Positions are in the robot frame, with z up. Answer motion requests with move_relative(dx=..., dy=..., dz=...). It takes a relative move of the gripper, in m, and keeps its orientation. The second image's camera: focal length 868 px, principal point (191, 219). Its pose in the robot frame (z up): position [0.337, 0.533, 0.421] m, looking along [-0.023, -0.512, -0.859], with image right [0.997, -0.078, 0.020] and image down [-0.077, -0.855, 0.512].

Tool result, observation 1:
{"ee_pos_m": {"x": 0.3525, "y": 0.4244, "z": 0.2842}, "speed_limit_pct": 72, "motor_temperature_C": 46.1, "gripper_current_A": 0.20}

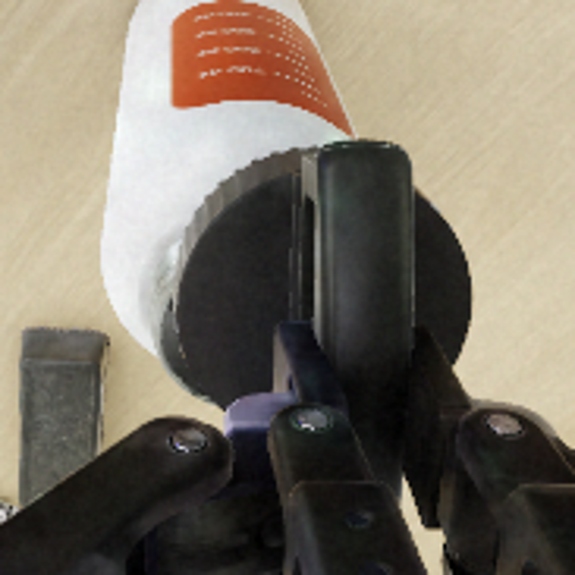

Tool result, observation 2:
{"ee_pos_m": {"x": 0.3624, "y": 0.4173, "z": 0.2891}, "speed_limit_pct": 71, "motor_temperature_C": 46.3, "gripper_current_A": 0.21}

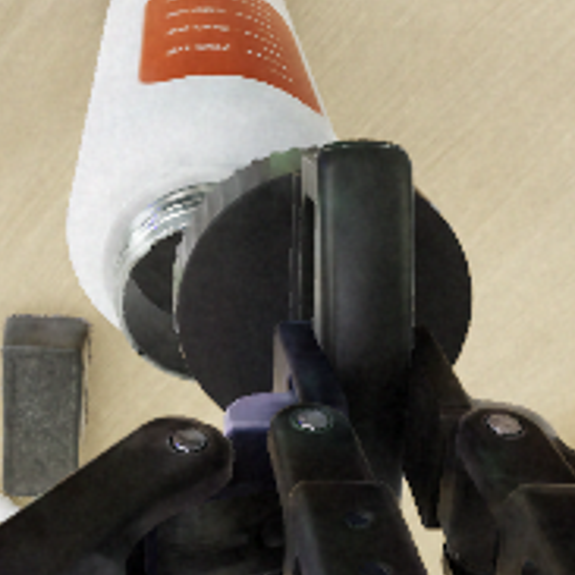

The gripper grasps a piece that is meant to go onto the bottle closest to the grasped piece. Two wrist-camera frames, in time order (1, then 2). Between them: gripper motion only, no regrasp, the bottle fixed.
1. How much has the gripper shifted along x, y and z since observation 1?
{"x": 0.0099, "y": -0.0071, "z": 0.0049}
